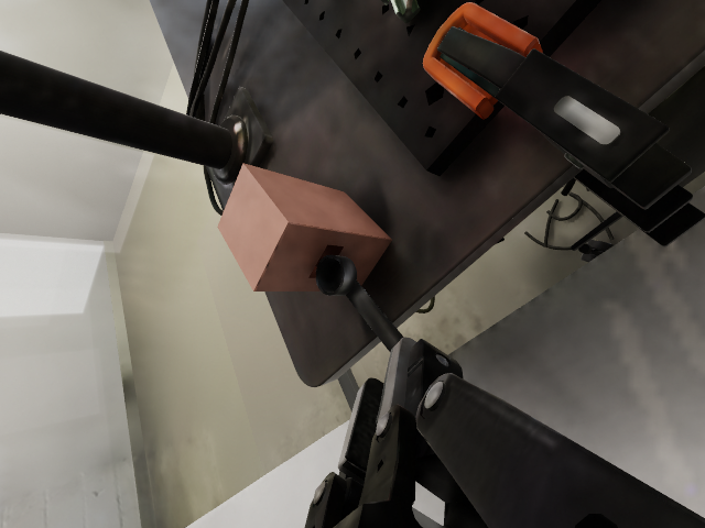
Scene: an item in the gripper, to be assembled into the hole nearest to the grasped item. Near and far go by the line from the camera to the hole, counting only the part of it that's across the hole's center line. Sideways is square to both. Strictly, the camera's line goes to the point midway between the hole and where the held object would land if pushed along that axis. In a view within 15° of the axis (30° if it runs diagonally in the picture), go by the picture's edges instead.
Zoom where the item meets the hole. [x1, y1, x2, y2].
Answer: [230, 210, 410, 390]
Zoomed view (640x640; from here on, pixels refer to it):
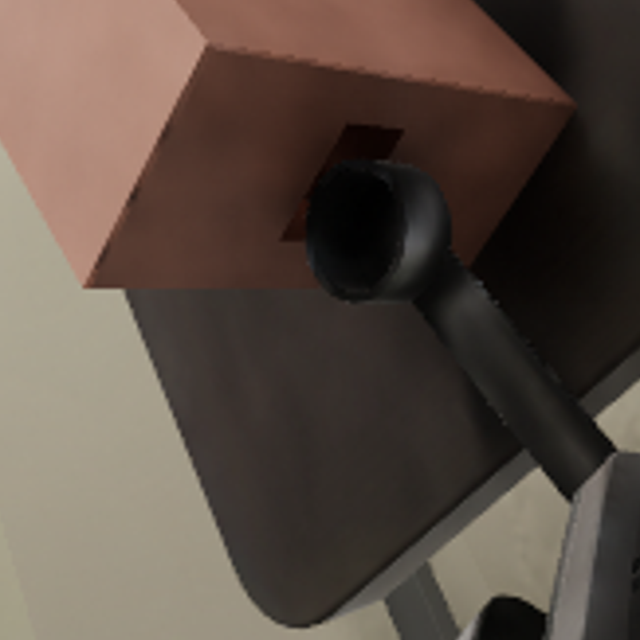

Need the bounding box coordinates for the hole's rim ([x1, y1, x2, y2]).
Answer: [278, 122, 405, 241]

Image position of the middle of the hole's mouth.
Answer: (342, 185)

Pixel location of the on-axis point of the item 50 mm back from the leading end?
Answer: (566, 464)

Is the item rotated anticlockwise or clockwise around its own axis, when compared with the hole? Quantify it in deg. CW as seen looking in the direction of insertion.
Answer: Clockwise, 3°

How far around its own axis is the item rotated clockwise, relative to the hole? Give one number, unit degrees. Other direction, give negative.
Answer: 3

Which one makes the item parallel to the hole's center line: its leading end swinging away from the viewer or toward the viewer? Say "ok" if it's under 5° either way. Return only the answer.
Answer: ok

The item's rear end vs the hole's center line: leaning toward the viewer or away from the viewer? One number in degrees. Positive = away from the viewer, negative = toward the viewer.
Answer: 0

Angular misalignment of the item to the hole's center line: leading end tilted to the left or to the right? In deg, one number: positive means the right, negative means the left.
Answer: -1

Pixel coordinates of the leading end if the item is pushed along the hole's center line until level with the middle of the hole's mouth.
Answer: (335, 180)

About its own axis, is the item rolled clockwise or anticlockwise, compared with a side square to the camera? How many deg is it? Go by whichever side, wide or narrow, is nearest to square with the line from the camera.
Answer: Anticlockwise, 30°

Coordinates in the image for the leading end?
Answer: (340, 186)

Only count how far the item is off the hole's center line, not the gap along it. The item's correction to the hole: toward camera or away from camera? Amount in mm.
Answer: Away from camera, 1.8 mm.

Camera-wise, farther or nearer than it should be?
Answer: Nearer

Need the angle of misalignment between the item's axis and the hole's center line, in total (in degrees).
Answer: 1°

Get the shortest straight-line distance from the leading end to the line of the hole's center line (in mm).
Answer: 1.8 mm
